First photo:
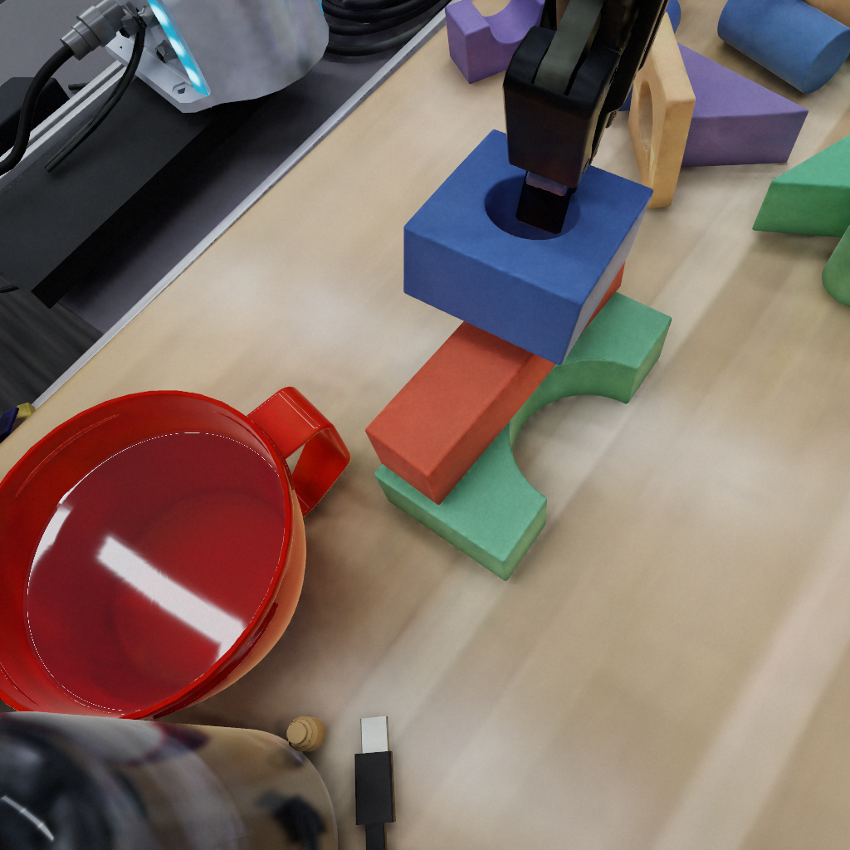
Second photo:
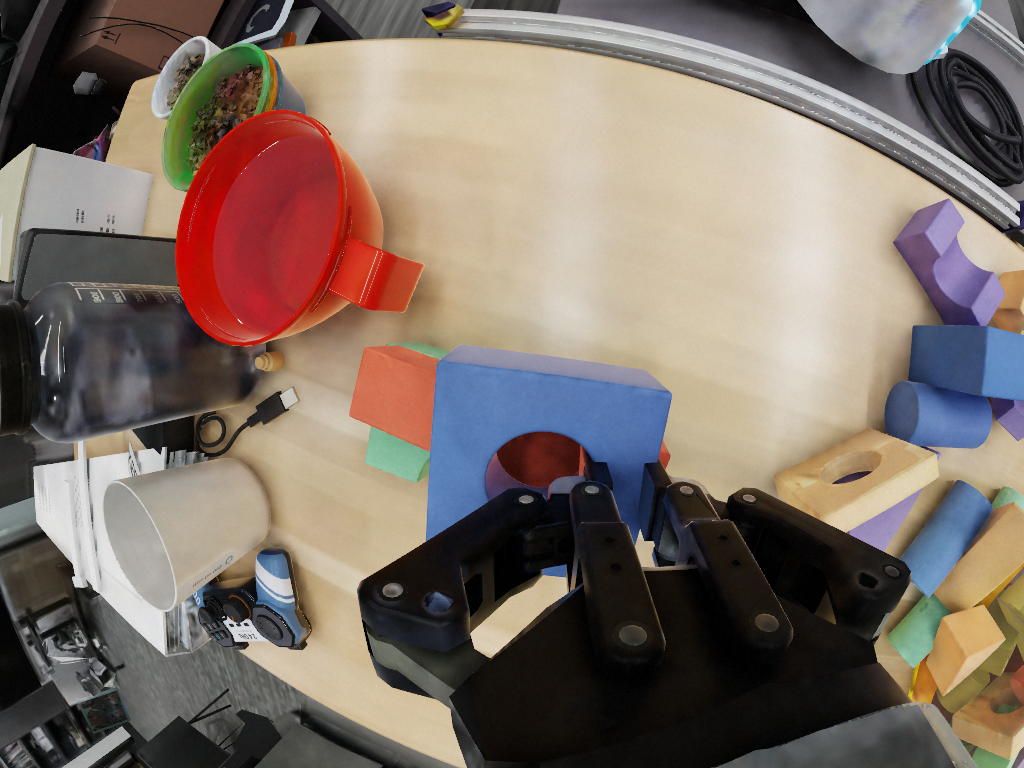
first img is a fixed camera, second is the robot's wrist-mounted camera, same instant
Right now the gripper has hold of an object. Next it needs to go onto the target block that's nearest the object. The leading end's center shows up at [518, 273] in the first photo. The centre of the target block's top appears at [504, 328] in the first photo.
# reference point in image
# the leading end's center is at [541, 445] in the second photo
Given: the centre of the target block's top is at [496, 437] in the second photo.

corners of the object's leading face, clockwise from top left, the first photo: [484, 195], [628, 255], [560, 368], [401, 293]
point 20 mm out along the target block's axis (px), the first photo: [502, 300]
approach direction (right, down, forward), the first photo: [0.14, 0.44, 0.89]
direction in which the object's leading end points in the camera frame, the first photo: [-0.04, 0.53, 0.85]
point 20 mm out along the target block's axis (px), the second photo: [483, 449]
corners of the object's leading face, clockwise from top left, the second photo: [458, 343], [648, 369], [612, 532], [443, 511]
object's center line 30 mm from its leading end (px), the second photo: [541, 477]
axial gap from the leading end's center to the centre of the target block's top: 11.4 mm
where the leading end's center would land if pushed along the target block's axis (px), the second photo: [545, 439]
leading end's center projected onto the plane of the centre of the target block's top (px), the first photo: [519, 290]
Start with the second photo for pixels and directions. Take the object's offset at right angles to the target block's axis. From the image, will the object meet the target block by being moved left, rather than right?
Yes
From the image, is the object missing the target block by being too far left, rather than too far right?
No
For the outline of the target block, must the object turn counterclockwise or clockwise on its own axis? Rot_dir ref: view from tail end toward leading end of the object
clockwise
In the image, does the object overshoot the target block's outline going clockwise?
No.
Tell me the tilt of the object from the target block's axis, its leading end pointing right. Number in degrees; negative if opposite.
-9
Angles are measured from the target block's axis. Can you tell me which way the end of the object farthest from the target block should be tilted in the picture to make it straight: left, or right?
Left
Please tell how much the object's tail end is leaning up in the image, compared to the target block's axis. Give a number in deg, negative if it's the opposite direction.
-7
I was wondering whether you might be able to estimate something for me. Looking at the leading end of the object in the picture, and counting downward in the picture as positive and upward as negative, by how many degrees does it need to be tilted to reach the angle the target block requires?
+7°
